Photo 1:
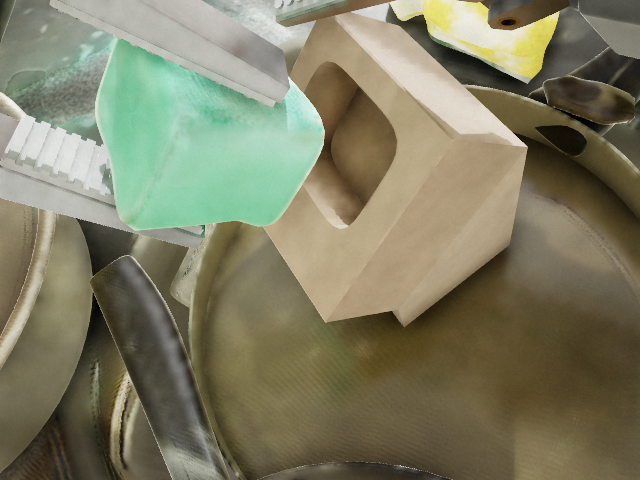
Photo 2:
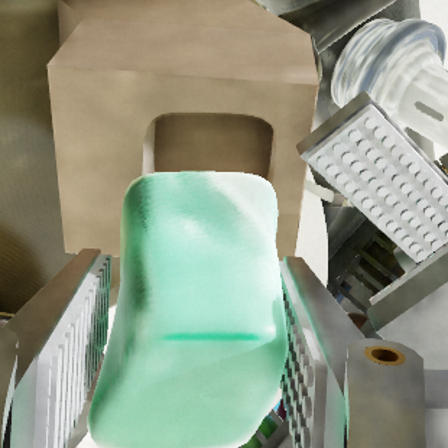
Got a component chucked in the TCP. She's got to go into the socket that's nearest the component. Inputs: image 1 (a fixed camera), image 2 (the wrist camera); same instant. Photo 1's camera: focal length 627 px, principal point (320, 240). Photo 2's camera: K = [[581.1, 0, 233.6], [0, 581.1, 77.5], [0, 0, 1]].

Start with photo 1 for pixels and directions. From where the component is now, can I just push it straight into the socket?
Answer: No. Tilt the component's rear end 5° away from the camera, pivoting on its leading end. Shift the component 1 mm down in the image and 1 mm towards the camera. Then guide it straight in.
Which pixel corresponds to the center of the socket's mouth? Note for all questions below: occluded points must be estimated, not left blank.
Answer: (333, 144)
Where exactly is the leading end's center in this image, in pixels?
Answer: (258, 135)
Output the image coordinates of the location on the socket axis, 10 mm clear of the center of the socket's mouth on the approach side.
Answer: (310, 142)
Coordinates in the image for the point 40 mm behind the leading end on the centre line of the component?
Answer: (138, 123)
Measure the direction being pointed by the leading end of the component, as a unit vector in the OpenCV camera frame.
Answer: [0.68, -0.05, 0.73]
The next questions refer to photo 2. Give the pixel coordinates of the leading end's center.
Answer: (197, 239)
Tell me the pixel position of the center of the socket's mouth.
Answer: (207, 178)
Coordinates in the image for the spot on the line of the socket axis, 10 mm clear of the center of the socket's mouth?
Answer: (204, 198)
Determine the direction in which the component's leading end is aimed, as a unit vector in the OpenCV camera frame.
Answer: [-0.01, -0.51, 0.86]
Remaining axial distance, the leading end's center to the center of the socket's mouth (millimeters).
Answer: 29 mm
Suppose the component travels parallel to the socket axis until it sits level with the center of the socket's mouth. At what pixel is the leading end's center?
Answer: (207, 173)
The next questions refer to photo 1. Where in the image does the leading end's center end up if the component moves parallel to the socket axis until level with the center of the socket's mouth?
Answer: (331, 141)
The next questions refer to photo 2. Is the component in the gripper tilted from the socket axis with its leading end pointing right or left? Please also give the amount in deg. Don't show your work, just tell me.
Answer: left, 4°
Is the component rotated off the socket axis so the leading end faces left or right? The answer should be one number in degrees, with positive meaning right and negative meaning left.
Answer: -4
